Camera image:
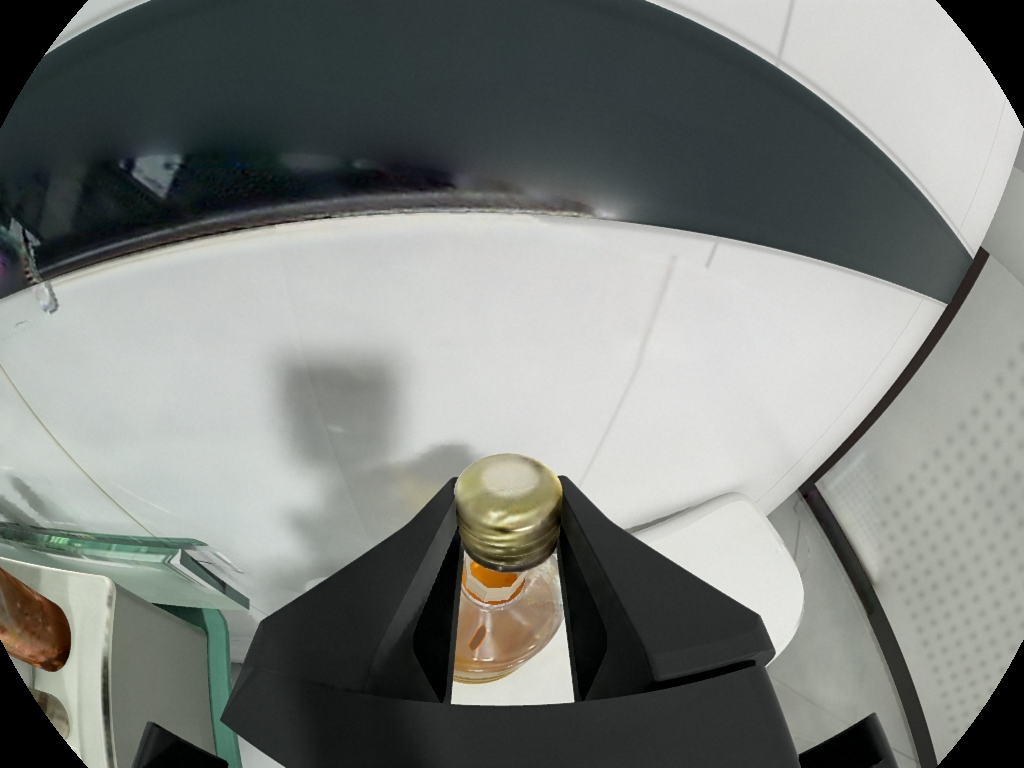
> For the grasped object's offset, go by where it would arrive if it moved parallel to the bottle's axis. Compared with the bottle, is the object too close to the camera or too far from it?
Too close
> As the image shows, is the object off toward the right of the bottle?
Yes
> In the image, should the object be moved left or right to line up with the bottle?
Left
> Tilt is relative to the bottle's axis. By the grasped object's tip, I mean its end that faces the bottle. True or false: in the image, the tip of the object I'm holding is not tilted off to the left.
True
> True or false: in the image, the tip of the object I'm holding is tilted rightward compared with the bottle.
True
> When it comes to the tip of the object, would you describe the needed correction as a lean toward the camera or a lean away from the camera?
Away
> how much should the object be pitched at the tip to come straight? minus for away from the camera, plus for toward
-9°
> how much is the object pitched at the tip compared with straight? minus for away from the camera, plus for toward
+9°
